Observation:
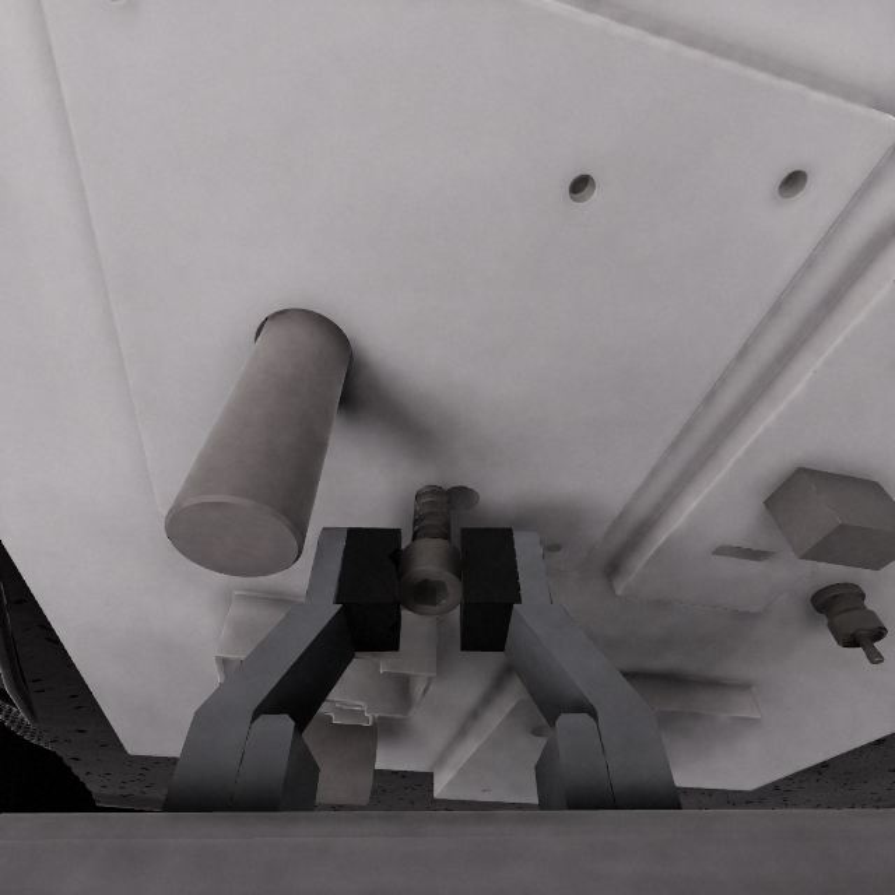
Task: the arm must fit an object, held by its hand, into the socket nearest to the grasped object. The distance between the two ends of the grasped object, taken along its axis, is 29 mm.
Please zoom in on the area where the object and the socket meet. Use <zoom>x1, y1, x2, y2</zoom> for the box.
<zoom>340, 440, 520, 620</zoom>
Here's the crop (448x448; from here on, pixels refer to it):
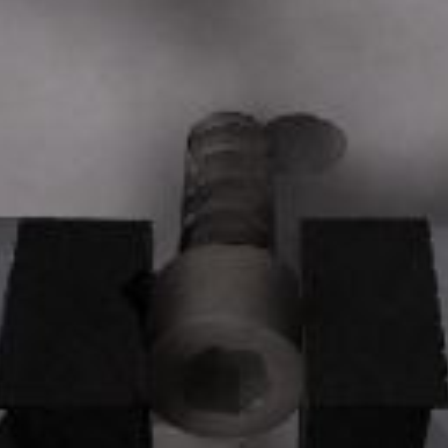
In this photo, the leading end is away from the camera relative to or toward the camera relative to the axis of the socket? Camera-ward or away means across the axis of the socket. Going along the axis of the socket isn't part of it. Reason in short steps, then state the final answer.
Leading end at [230, 144], socket at [299, 147]
Gap along the axis ≈ 1.6 mm
Pushed straight in, it lands at [230, 131]
Its miss has a component of 16.3 px toward the camera
Scale that way ≈ 7.12 px/mm
Offset = 16.3 / 7.12 = 2.3 mm
Answer: toward
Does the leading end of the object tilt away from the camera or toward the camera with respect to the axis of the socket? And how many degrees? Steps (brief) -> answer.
Leading end at [230, 144]
20 mm back along its center line: [225, 299]
If it were straight, that would be at [227, 333]
The difference has a component of 29.2 px toward the camera
At about 7.19 px/mm, that's 29.2 / 7.19 = 4.1 mm
Its back end leans asin(4.1 / 20) = 12° that way, so its leading end points away from the camera
Answer: 12° away
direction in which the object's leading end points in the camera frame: [-0.01, -0.52, 0.86]
